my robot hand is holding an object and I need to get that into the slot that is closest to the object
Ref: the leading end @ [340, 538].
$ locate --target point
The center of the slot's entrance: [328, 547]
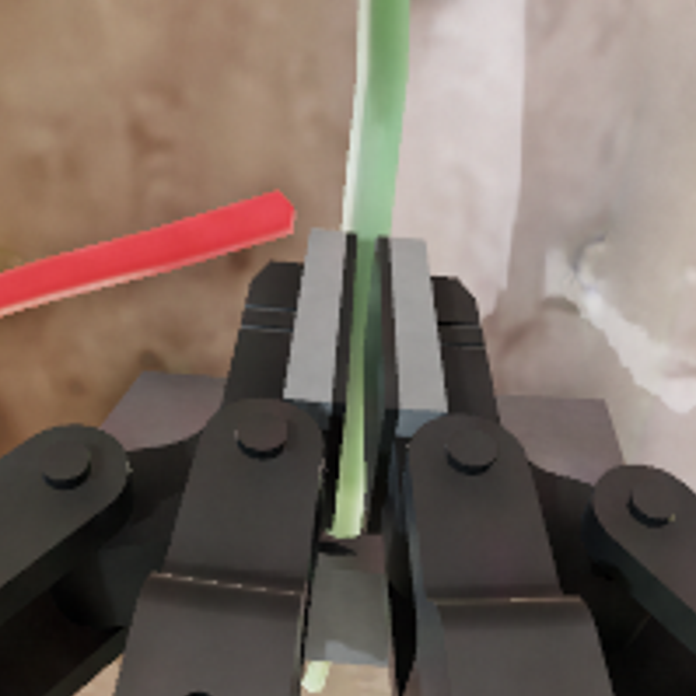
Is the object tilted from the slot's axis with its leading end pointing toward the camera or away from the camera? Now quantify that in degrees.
0°
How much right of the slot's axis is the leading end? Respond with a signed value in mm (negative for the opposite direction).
+2.2
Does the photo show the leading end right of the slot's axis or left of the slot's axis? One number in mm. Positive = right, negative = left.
+2.2
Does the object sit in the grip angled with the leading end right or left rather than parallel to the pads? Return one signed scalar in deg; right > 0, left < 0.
+6
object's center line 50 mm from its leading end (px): [333, 274]
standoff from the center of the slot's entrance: 1.8 mm
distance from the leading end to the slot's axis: 2.2 mm
